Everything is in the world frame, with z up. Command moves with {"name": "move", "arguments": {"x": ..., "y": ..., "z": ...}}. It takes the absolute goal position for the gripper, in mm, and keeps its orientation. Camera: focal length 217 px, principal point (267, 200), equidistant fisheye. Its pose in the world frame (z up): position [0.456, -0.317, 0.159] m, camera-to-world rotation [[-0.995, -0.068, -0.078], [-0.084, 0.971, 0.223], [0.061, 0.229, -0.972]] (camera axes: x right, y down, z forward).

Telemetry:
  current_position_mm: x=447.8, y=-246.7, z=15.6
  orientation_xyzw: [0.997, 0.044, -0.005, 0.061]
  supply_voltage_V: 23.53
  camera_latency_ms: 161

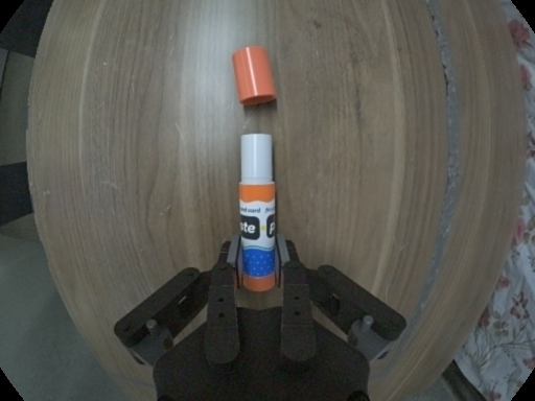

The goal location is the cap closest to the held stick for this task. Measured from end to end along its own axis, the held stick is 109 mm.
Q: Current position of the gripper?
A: x=447.8, y=-246.7, z=15.6
